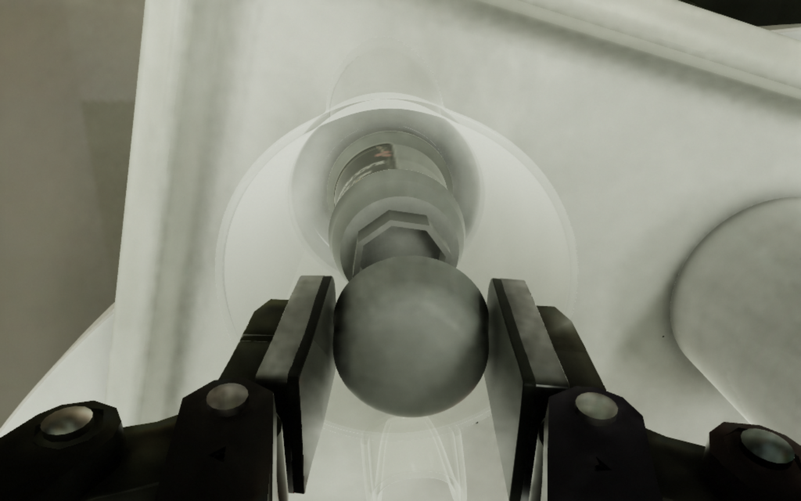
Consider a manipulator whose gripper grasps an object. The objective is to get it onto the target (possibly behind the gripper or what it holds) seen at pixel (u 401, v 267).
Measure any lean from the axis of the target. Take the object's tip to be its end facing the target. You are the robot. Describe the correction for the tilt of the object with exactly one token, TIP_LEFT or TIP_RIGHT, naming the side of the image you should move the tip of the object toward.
TIP_LEFT
